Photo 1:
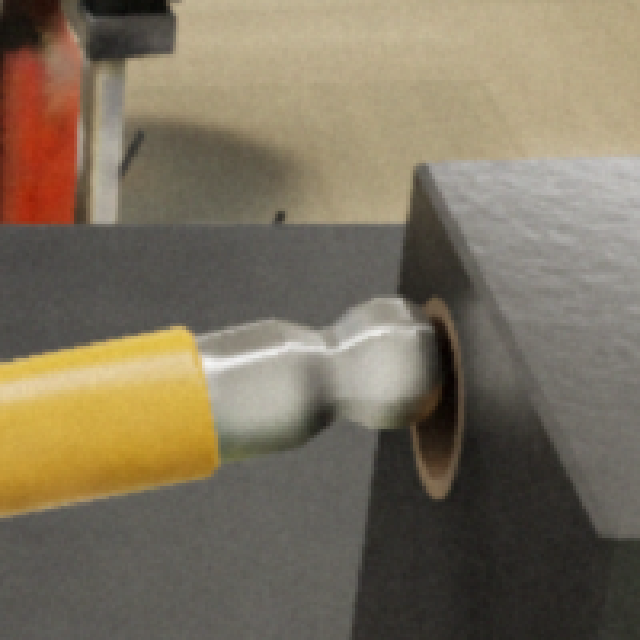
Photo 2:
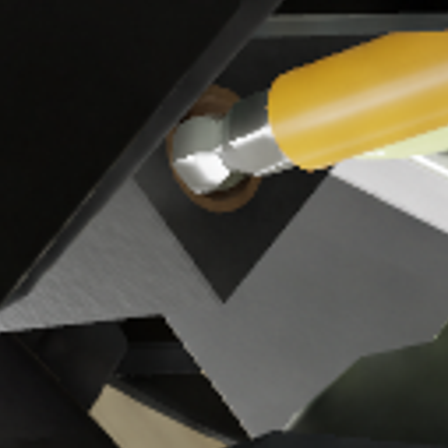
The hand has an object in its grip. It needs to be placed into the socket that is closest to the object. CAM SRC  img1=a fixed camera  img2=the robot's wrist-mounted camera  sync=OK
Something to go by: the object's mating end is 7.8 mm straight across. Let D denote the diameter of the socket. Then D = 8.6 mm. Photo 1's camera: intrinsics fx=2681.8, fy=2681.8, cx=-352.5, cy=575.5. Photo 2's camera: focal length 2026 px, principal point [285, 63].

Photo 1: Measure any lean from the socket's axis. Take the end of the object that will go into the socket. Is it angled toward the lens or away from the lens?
Toward the lens
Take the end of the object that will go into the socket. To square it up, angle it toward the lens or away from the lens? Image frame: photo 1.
Away from the lens
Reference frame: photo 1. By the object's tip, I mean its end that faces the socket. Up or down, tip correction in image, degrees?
Down 9.9°
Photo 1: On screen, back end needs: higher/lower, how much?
Higher, 9.9°
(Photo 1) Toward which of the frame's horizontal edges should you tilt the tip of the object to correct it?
Toward the bottom edge
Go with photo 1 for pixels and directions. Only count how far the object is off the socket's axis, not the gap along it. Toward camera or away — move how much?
3.1 mm away from the camera.
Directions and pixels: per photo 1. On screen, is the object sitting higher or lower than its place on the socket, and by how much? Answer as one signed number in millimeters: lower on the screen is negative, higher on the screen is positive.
+2.2 mm
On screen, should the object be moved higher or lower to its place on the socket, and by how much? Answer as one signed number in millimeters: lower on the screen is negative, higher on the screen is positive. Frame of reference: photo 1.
-2.2 mm
